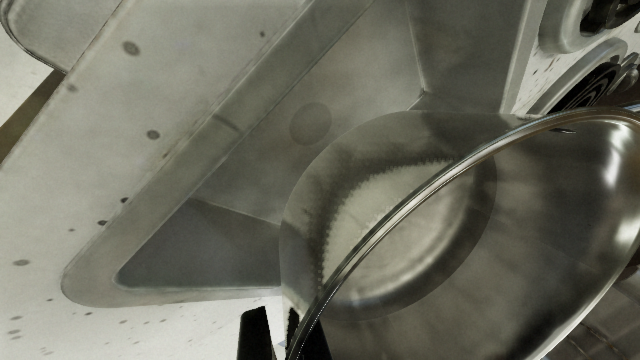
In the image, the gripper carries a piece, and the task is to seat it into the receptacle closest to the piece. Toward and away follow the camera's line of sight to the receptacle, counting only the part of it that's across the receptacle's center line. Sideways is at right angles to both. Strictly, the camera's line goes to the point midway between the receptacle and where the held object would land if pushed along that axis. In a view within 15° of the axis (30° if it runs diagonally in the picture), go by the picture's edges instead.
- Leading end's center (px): [382, 218]
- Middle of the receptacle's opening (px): [365, 180]
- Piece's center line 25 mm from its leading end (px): [412, 248]
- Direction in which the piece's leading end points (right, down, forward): [-0.28, -0.39, 0.88]
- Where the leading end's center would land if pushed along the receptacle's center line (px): [355, 188]
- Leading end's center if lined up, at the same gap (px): [393, 209]

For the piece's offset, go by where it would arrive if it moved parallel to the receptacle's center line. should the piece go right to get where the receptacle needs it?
yes

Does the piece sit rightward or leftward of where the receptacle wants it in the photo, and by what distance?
Leftward, 7.7 mm

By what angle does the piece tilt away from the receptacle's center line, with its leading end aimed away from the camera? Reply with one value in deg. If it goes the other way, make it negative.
24
